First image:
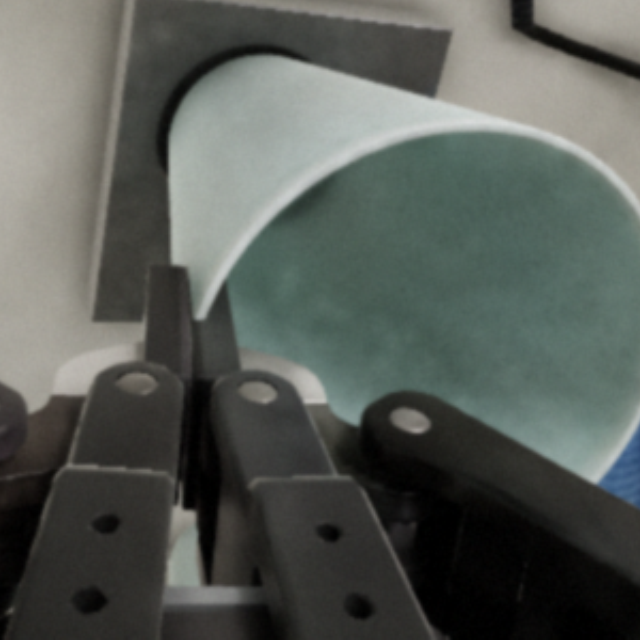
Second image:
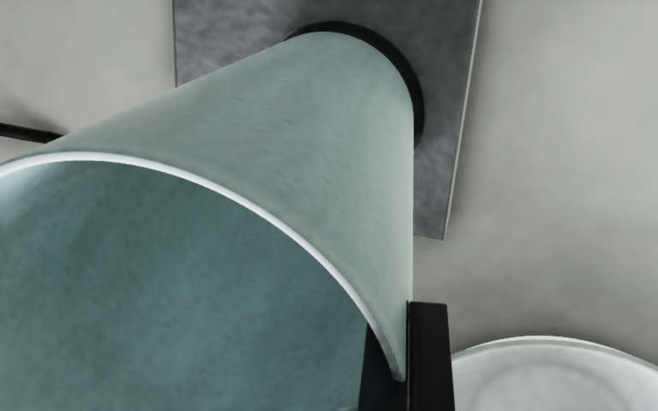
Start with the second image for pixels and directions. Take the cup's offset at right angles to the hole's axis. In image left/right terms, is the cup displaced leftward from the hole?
Yes

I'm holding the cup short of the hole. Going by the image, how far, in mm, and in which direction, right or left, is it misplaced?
0.9 mm, left

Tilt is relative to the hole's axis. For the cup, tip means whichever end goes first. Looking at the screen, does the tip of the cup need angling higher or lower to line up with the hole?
Lower
